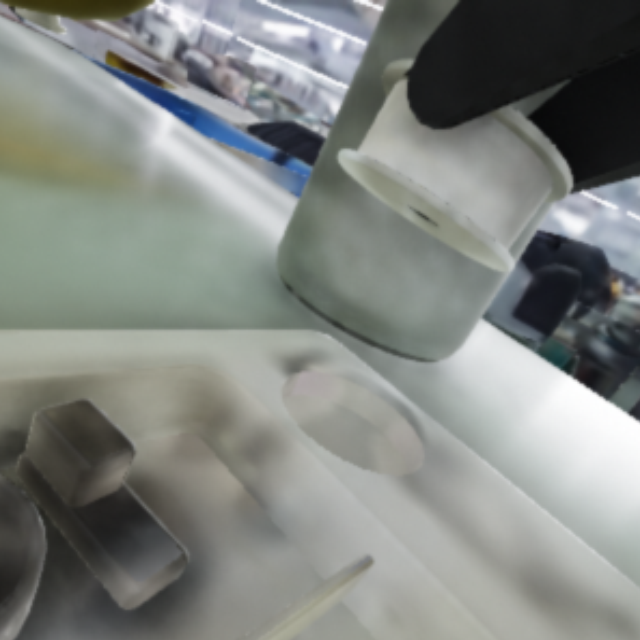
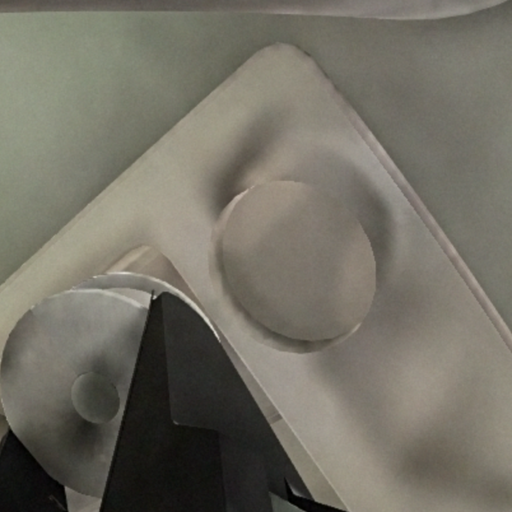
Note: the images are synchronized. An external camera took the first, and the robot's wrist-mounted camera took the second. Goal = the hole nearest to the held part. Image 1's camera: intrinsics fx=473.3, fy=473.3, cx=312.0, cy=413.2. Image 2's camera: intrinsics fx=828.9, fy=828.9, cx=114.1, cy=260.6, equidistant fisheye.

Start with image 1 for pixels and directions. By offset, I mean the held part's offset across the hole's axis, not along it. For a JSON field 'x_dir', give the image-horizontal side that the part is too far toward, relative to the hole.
left

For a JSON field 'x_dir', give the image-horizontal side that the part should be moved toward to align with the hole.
right

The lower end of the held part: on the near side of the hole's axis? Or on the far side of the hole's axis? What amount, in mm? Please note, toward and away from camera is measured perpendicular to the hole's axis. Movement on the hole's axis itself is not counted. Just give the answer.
near side, 7.8 mm

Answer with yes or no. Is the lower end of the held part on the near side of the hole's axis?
yes

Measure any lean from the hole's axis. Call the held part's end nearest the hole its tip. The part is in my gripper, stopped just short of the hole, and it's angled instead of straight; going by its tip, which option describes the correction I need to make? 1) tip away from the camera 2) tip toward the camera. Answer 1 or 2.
1

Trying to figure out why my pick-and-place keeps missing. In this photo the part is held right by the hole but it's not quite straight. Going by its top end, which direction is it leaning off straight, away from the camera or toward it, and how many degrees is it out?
Away from the camera, 9.3°

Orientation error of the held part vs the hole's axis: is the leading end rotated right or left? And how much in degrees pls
left, 3.9 degrees

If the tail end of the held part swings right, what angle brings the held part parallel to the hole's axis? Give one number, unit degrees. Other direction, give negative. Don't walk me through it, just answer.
-3.9
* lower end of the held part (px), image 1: (422, 217)
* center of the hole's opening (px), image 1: (354, 418)
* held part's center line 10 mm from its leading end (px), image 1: (472, 139)
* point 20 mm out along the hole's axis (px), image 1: (415, 318)
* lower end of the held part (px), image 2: (130, 371)
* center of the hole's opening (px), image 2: (289, 269)
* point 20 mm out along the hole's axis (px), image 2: (237, 313)
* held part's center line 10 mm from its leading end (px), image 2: (96, 397)
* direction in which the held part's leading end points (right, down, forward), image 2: [0.41, -0.18, 0.89]
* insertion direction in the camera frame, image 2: [0.52, -0.28, 0.81]
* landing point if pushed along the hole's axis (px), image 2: (236, 290)
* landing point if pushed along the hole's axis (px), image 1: (311, 418)

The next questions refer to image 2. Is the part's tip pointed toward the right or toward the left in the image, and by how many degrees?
Toward the left, 7.0°
